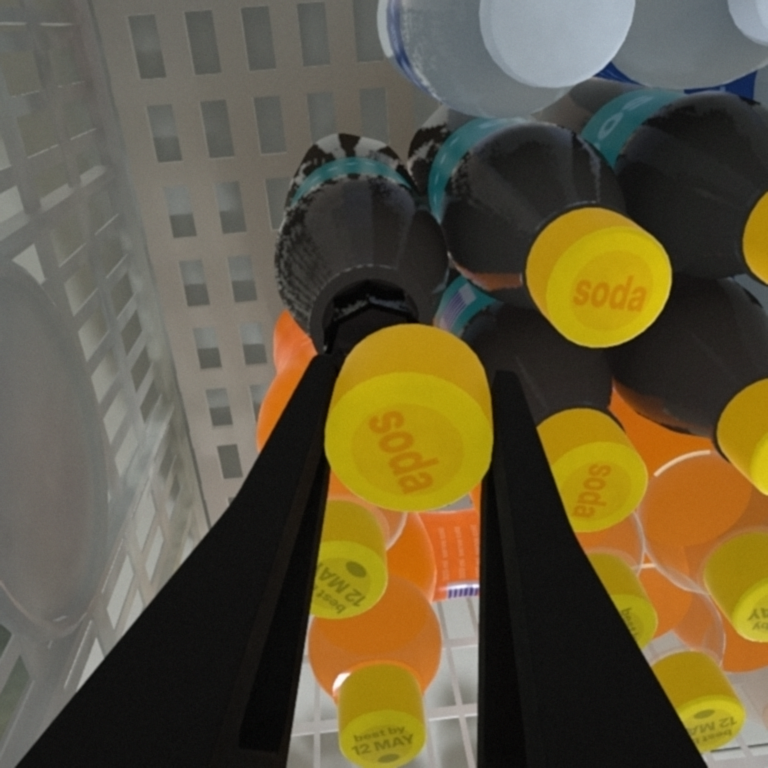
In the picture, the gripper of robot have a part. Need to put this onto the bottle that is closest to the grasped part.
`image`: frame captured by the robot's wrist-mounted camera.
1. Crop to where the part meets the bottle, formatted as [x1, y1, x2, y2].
[260, 160, 600, 500]
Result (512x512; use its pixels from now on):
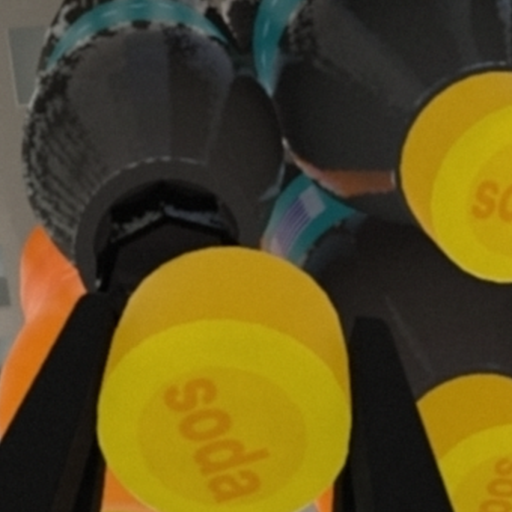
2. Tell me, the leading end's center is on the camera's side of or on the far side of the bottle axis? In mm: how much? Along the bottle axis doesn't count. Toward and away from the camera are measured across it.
Camera's side, 3.3 mm
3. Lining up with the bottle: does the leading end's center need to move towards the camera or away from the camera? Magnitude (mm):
Away, 3.3 mm
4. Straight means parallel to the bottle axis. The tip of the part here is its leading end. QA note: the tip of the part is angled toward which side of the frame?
Right
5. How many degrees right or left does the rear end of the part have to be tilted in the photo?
9.3° right.
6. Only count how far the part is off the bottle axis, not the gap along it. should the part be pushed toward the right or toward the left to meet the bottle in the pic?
toward the left
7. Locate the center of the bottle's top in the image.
(174, 288)
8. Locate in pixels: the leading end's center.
(229, 349)
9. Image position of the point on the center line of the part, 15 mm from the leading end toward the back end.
(223, 417)
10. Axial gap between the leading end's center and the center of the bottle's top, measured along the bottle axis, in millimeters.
28.3 mm
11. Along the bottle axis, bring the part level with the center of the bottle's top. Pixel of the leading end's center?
(207, 260)
